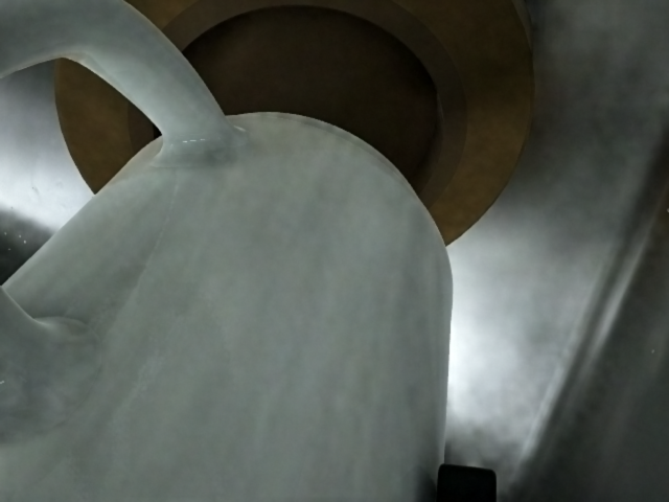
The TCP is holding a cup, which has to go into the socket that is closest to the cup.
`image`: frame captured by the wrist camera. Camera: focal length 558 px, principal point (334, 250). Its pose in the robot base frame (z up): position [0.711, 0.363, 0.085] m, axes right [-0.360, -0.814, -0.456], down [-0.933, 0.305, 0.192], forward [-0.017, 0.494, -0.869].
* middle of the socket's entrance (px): (300, 147)
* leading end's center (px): (293, 237)
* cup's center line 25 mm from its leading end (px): (260, 312)
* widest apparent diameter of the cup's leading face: 280 px
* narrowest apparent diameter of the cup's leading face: 208 px
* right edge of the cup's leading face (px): (431, 262)
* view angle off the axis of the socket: 37°
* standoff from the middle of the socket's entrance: 28.2 mm
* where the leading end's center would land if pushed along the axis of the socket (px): (294, 162)
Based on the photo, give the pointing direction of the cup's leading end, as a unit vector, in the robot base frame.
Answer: [0.50, 0.00, -0.87]
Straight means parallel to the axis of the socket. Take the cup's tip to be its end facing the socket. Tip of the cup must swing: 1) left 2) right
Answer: 1
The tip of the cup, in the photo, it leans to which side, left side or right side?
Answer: right
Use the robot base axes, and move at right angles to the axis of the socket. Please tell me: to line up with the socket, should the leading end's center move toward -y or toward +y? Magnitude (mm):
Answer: 4.2 mm -y
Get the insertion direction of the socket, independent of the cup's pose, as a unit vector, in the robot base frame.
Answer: [0.69, 0.14, -0.71]
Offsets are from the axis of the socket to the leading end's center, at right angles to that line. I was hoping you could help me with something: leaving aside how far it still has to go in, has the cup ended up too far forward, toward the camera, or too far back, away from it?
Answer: back
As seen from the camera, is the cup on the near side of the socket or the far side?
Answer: far
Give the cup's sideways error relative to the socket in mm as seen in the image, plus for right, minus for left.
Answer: -1.6 mm
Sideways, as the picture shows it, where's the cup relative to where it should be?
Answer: Too far left
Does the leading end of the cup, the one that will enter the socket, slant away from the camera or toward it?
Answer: away
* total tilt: 16°
